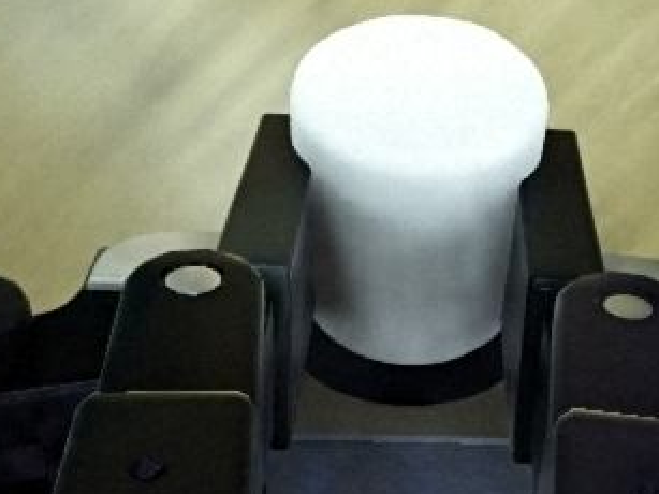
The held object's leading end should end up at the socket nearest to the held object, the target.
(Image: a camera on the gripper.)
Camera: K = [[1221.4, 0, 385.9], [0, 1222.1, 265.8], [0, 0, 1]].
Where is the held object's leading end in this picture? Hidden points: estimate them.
x=408, y=292
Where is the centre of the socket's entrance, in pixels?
x=404, y=340
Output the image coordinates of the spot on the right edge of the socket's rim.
x=518, y=346
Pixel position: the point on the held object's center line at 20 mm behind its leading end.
x=415, y=169
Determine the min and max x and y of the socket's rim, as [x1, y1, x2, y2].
[290, 284, 517, 406]
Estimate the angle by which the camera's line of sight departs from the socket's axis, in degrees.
58
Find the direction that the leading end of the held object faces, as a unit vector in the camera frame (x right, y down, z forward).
[-0.02, 0.71, 0.70]
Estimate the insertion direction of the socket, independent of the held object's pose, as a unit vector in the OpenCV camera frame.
[-0.03, 0.88, 0.48]
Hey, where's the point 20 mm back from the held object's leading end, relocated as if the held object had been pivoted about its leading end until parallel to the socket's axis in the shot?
x=415, y=143
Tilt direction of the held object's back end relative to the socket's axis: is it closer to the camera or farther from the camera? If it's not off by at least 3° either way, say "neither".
closer
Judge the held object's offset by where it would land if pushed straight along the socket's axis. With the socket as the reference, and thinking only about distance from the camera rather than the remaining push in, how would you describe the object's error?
Closer to the camera than the target
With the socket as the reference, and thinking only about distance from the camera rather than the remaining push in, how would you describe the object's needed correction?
Further from the camera
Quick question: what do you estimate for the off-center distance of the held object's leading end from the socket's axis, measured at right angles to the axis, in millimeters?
5
